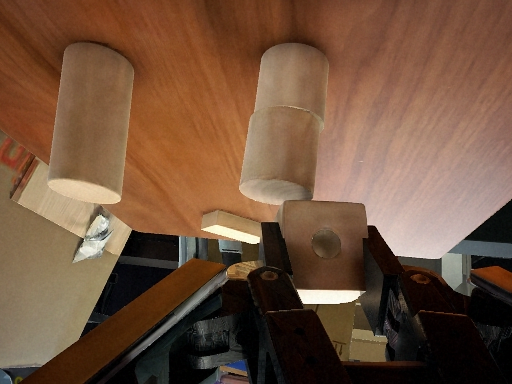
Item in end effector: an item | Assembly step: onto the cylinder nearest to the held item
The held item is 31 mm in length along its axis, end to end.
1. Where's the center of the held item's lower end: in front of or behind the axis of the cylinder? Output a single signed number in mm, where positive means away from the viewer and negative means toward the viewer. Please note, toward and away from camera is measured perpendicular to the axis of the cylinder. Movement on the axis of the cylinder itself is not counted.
-3.7

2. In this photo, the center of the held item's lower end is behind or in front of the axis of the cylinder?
In front

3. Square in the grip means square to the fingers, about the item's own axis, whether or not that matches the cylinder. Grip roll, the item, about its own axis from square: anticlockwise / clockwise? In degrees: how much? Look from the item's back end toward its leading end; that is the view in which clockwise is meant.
Clockwise, 3°

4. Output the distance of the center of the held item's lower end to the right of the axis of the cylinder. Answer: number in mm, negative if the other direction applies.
+15.3

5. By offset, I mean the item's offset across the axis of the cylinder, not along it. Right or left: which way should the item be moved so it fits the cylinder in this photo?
left

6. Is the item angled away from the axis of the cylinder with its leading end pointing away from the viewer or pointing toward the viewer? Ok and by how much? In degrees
Away, 2°

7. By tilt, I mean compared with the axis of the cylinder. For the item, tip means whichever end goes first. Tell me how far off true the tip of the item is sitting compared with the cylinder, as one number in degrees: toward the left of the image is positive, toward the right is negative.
6°

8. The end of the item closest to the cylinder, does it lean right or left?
It leans left.
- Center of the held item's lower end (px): (315,214)
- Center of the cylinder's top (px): (276,193)
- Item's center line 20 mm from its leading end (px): (317,267)
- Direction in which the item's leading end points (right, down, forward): [0.01, -0.93, 0.37]
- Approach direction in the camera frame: [0.12, -0.94, 0.33]
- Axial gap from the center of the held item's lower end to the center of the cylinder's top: 7.7 mm
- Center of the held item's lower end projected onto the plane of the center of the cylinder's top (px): (316,194)
